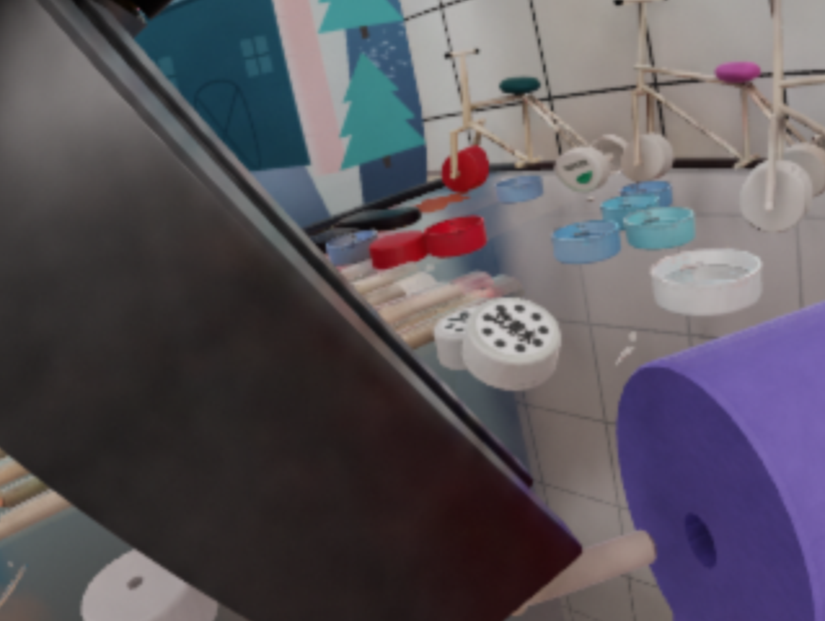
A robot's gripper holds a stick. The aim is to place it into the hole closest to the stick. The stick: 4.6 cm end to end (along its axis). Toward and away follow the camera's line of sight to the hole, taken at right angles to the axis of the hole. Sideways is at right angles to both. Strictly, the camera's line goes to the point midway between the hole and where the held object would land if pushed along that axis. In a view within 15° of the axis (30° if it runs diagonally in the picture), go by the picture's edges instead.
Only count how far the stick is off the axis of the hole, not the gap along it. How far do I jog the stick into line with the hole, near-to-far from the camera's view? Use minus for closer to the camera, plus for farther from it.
-1.9 mm
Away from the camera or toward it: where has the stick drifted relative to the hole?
Away from it
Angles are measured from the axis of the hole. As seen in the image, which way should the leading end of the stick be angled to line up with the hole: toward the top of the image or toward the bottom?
top
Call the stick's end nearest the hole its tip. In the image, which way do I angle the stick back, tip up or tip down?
Tip up
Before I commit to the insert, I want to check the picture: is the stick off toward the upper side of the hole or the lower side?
It's off toward the upper side in the picture.
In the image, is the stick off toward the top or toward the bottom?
Top
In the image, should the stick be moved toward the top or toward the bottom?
Bottom
